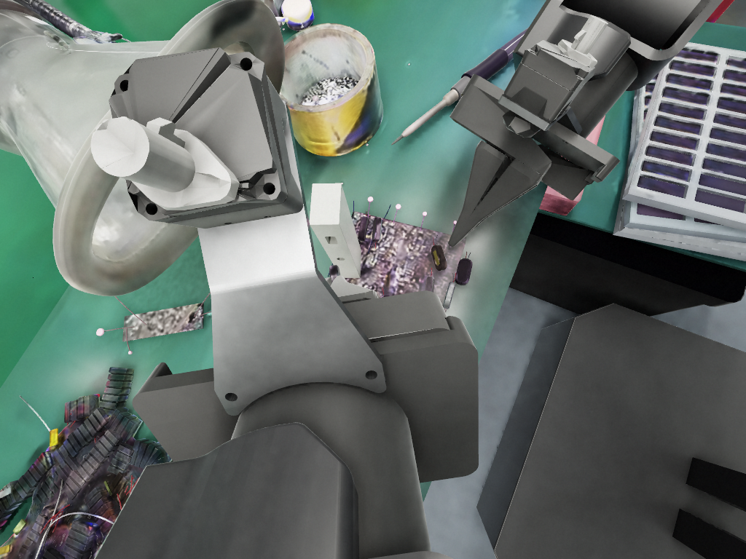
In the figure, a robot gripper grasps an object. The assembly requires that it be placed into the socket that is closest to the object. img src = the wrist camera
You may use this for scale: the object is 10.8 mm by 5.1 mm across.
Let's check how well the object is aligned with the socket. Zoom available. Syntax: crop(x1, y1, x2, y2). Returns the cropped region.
crop(290, 190, 390, 290)
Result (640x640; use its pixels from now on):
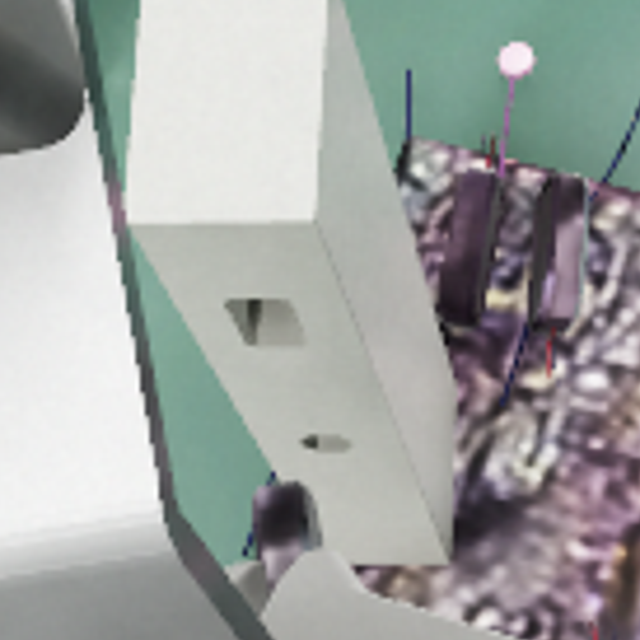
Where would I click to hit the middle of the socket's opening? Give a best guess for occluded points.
[267, 324]
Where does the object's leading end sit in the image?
[283, 486]
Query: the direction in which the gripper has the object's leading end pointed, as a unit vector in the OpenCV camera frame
[-0.15, -0.95, 0.27]
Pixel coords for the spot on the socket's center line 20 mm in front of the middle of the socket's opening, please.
[255, 530]
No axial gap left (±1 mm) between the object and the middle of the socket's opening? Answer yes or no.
no
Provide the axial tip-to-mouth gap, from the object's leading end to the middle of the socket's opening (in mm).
13.2 mm
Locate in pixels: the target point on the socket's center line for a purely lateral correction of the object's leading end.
[259, 458]
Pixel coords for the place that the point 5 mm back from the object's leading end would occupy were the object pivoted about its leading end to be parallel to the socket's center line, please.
[280, 537]
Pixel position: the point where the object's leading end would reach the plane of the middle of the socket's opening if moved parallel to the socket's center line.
[290, 356]
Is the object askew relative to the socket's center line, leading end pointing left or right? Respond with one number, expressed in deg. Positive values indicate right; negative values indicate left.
-10
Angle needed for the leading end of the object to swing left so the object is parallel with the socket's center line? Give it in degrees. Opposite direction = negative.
-10
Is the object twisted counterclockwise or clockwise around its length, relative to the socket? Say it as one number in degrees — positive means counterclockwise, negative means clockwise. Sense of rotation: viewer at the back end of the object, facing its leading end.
0
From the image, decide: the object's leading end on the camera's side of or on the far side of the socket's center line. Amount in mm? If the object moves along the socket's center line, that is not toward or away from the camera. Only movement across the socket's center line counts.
far side, 7.9 mm
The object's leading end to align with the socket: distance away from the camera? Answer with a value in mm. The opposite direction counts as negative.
-7.9
